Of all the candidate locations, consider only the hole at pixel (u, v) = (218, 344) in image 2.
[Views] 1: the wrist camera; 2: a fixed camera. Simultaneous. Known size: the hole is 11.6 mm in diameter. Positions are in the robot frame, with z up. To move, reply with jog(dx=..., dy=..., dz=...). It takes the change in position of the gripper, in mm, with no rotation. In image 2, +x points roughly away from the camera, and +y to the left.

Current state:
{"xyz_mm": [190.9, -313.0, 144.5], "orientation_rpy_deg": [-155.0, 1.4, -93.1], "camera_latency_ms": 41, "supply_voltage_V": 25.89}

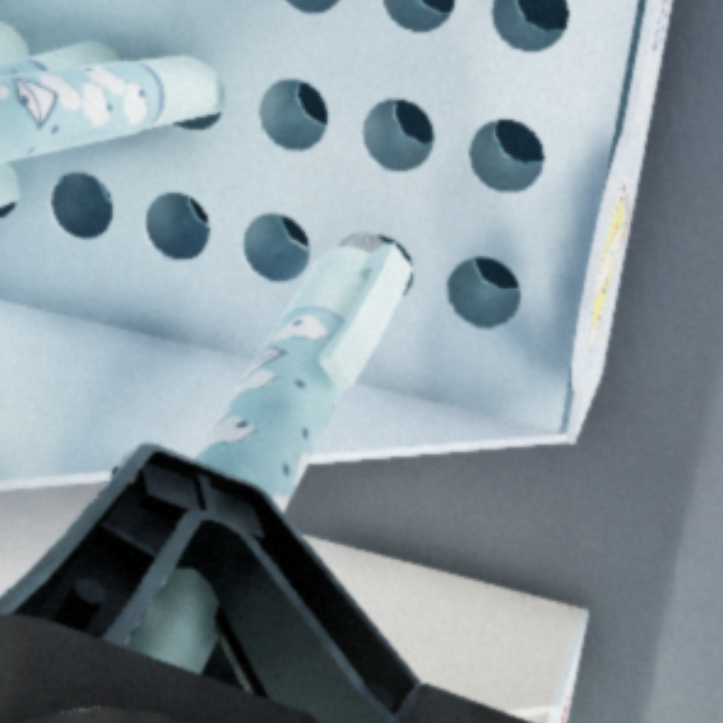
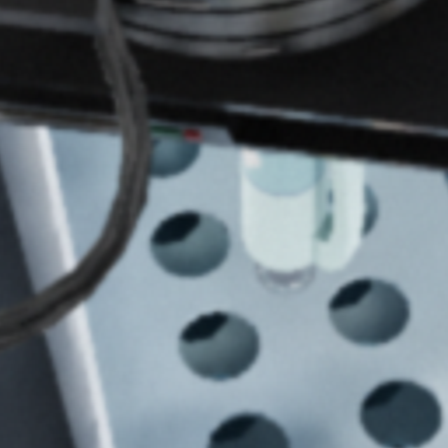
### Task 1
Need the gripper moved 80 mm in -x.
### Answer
jog(dx=-80.0, dy=0.0, dz=0.0)
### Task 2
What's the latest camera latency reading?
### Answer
41 ms
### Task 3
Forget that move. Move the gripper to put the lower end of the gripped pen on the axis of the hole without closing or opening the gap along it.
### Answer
jog(dx=-0.6, dy=9.7, dz=0.0)
